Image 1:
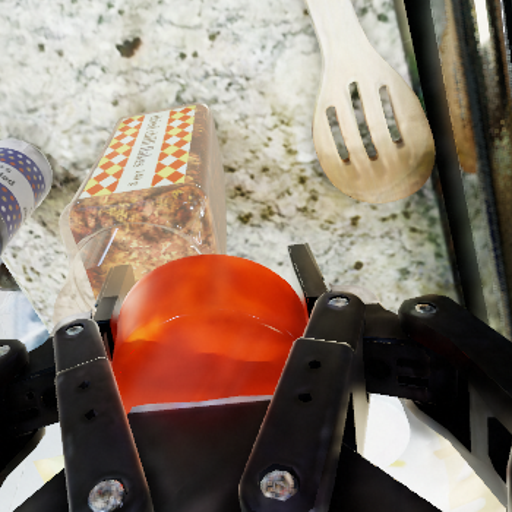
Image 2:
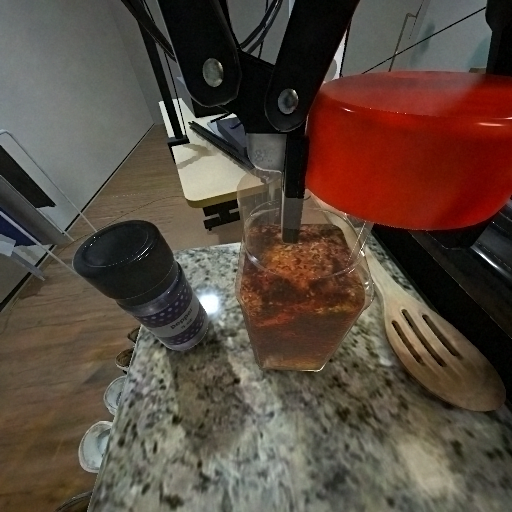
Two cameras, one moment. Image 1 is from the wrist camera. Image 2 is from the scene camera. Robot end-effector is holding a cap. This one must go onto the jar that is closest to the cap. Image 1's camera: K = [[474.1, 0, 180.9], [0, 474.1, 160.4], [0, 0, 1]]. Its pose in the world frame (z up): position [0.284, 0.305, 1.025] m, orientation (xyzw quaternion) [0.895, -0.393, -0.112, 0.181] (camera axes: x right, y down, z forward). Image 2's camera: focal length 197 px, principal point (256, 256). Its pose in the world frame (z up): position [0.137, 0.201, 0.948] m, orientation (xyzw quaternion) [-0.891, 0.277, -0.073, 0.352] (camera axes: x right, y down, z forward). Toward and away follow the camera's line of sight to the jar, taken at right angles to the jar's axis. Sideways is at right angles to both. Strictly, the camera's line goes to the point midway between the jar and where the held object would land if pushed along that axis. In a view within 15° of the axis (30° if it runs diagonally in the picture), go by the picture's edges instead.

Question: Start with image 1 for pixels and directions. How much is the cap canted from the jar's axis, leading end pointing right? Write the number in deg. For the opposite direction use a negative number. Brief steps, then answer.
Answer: Leading end at (211, 330)
20 mm back along its center line: (213, 385)
If it were straight, that would be at (211, 385)
The difference has a component of 1.8 px right
At about 3.76 px/mm, that's 1.8 / 3.76 = 0.5 mm
Its rear end leans asin(0.5 / 20) = 1° that way, so its leading end points left
=> -1
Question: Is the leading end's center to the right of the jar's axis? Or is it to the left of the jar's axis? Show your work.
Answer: Leading end at (211, 330), jar at (131, 328)
Gap along the axis ≈ 3.3 mm
Pushed straight on, it lands at (211, 322)
Its miss has a component of 79.3 px right
Scale that way ≈ 3.19 px/mm
Offset = 79.3 / 3.19 = 24.9 mm
=> right
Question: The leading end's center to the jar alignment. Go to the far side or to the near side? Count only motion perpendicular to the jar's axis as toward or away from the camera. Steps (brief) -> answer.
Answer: Image 1: leading end at (211, 330), jar at (131, 328)
Image 2: leading end at (386, 173), jar at (306, 183)
Let g be the gap along the axis, d the offset away from image 1's camera, and s the offset to the right in image 1
s ≈ 24.9 mm
In image 1 it looks -4.1 mm out along the axis: 0.7 g + 0.71 d - 0.08 s = -4.1
In image 2 it looks 4.4 mm out along the axis: 0.88 g - 0.46 d - 0.06 s = 4.4
Solving: g = 3.4 mm, d = -6.3 mm
=> far side
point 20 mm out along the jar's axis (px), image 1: (120, 381)
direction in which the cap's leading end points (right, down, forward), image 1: [0.04, -0.42, 0.91]
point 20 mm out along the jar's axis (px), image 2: (314, 117)
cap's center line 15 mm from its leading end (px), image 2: (411, 120)
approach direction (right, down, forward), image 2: [0.07, 0.67, 0.74]
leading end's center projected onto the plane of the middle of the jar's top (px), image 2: (382, 183)
